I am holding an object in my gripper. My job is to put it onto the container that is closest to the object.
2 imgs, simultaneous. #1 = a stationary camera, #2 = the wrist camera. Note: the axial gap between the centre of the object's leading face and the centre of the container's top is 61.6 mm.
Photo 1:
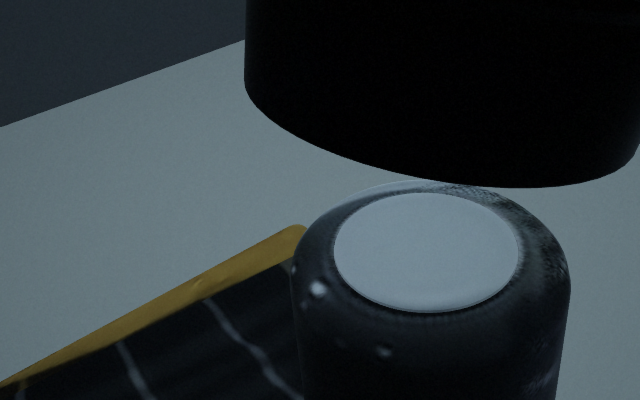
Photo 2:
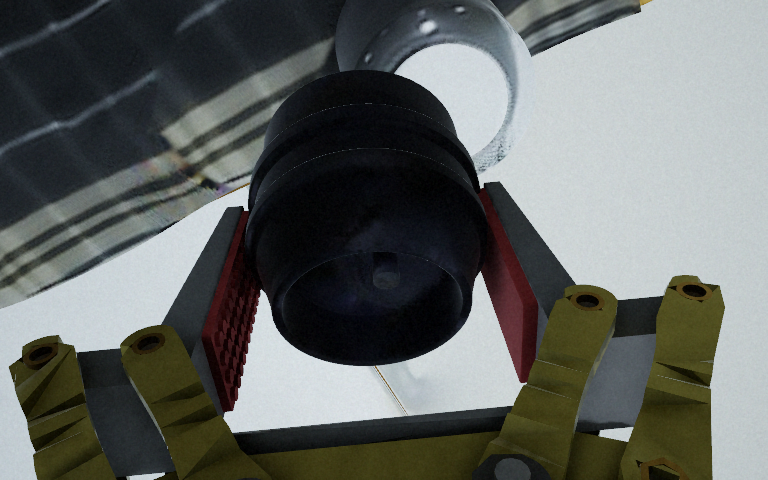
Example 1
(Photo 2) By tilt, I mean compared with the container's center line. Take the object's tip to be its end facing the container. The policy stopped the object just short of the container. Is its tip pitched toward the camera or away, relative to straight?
Its tip is pitched toward the camera.

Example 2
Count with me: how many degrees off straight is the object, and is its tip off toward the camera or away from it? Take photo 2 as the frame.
13 degrees, toward the camera.

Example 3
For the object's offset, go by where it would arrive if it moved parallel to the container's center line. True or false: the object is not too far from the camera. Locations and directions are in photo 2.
True

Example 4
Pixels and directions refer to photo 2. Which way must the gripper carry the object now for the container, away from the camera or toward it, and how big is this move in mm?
Away from the camera, 16.1 mm.
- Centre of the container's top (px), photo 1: (421, 244)
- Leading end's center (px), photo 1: (432, 94)
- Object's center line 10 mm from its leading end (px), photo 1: (446, 31)
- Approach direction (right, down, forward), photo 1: [0.12, 0.81, 0.57]
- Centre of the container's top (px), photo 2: (445, 106)
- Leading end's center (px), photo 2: (361, 154)
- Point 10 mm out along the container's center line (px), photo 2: (449, 115)
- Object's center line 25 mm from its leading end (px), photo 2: (365, 210)
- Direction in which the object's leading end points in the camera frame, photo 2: [-0.07, -0.73, 0.68]
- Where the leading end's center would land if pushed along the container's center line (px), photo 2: (358, 86)
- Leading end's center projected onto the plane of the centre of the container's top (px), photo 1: (432, 347)

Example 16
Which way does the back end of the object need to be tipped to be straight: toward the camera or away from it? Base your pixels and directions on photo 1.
The back end needs to be tipped toward the camera.

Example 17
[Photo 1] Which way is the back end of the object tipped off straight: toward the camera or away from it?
The back end is tipped away from the camera.
